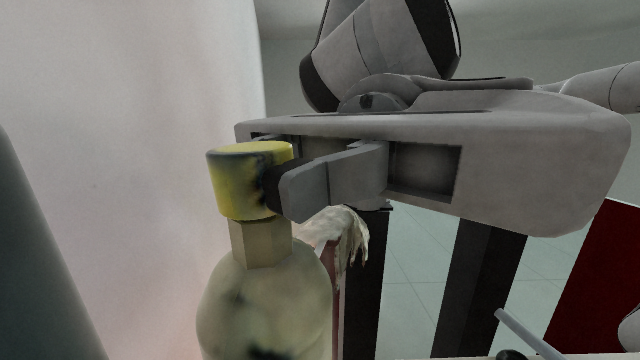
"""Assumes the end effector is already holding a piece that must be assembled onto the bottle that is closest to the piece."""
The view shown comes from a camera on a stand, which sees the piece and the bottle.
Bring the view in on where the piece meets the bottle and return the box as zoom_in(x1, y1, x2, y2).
zoom_in(170, 130, 310, 270)
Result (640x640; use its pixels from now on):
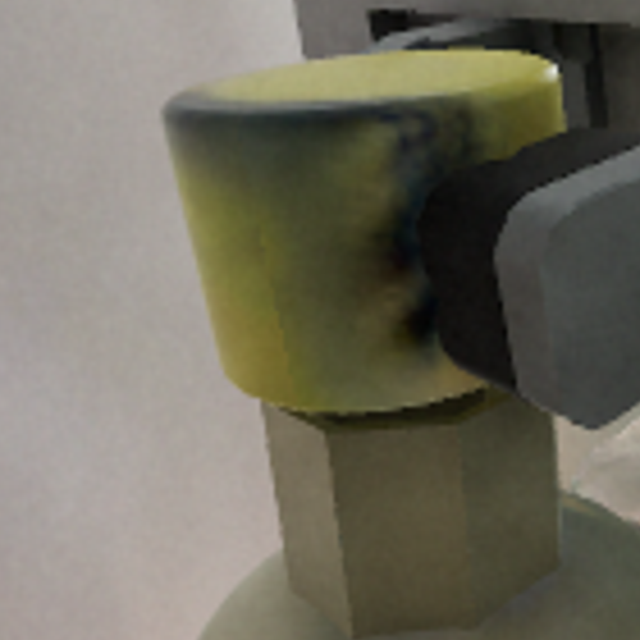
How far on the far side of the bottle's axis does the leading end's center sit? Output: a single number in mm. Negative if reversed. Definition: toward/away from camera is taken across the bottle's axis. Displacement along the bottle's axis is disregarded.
0.3
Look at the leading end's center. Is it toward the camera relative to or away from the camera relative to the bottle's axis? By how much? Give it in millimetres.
away, 0.3 mm
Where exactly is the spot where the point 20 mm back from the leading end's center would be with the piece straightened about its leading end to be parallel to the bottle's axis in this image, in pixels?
[392, 126]
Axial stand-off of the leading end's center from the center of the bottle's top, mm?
3.8 mm
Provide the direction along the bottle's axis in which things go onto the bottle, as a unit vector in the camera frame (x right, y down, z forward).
[0.01, 0.96, 0.28]
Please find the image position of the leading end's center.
[412, 327]
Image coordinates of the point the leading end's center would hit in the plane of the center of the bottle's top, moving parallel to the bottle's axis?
[416, 362]
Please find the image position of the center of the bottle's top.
[416, 364]
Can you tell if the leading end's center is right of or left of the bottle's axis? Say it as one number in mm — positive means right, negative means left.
-0.1
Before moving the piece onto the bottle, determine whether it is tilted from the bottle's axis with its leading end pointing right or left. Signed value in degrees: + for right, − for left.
3
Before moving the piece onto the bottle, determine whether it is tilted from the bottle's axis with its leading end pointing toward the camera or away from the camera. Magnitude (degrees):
away, 2°
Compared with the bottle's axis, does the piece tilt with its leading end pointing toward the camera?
no
